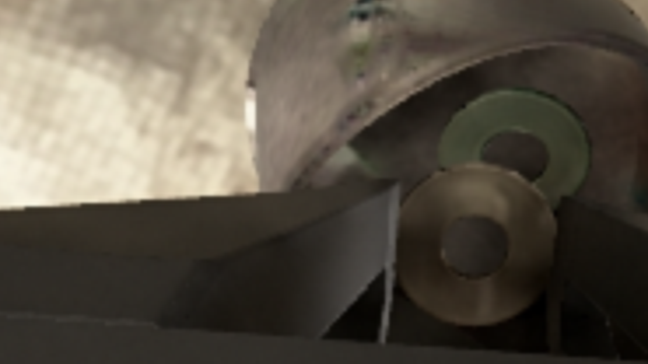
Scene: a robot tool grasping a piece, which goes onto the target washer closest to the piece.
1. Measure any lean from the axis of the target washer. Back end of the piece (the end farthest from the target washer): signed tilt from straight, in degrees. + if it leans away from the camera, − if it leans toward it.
-20°

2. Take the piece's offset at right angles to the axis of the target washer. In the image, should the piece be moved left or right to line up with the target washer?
Right

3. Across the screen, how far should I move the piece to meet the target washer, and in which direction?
7 mm to the right

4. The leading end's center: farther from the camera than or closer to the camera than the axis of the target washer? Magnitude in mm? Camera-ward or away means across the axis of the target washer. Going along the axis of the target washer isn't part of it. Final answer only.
Closer, 3 mm

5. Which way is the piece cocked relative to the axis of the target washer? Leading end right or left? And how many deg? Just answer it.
Left, 1 degree

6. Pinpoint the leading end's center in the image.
(475, 243)

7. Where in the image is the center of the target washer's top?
(515, 160)

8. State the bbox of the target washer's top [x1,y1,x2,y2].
[437, 90, 591, 222]

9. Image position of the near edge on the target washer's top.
(512, 90)

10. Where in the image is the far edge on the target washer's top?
(518, 222)

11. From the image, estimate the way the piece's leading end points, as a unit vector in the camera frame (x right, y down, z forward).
[-0.08, -0.24, 0.97]

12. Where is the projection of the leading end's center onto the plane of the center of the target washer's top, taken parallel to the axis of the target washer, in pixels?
(473, 148)

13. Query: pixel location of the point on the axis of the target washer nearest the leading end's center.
(524, 256)
